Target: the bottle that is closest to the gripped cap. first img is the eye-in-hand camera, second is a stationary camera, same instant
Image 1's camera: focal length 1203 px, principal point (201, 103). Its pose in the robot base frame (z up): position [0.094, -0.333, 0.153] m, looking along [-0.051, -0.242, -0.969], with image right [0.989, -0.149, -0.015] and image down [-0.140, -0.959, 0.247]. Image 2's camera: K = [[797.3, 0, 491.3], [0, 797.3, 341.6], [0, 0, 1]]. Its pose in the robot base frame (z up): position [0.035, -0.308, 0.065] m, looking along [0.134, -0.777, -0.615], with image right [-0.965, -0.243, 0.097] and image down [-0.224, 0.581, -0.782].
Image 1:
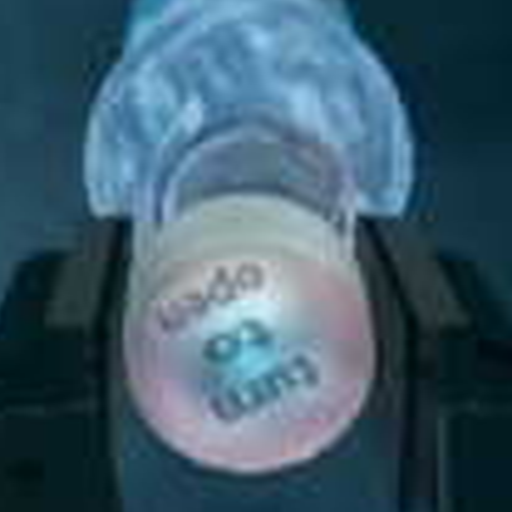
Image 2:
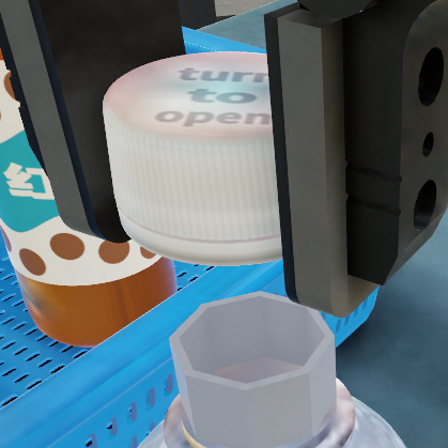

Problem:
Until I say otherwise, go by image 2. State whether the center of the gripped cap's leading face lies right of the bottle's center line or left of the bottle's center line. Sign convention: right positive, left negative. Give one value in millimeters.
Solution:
0.4
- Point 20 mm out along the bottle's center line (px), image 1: (259, 302)
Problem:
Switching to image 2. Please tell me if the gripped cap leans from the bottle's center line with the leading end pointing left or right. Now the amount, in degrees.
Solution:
Right, 1 deg
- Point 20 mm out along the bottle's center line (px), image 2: (240, 229)
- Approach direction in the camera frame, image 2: [-0.10, 0.78, 0.62]
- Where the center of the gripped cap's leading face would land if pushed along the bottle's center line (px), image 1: (241, 236)
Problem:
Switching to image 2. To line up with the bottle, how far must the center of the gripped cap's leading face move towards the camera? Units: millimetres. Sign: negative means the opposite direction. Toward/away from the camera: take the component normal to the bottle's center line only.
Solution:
-2.7
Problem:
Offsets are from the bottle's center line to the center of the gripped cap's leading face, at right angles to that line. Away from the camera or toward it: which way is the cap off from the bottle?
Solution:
toward
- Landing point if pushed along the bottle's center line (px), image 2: (256, 347)
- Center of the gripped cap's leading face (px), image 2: (241, 206)
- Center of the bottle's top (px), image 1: (254, 248)
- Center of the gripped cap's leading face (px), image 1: (244, 305)
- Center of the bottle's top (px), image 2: (252, 336)
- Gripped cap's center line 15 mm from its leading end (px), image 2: (227, 102)
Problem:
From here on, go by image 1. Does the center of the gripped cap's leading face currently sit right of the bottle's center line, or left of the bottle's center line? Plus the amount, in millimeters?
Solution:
Left, 1.9 mm
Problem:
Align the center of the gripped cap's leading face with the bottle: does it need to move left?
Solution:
No
